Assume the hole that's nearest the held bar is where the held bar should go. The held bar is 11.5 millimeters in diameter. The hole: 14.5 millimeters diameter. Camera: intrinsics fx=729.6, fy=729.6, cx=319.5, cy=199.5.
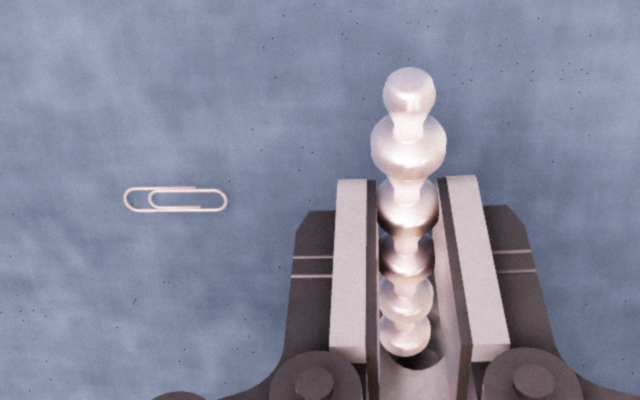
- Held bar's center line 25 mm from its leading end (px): (405, 278)
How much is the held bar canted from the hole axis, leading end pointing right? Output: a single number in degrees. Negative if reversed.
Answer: -4
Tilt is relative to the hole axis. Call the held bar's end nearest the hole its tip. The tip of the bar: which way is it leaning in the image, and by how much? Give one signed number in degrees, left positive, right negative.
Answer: 4°
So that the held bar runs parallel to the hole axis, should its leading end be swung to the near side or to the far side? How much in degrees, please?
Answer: 8 degrees to the far side
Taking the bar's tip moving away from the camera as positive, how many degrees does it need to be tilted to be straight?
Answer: 8°
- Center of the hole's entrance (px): (416, 338)
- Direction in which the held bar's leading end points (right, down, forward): [0.08, 0.59, 0.80]
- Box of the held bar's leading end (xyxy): [379, 311, 429, 357]
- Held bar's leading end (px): (404, 334)
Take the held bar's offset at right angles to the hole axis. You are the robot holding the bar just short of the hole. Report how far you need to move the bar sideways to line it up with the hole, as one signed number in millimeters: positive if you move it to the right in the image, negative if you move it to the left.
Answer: +2.6 mm
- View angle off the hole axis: 17 degrees
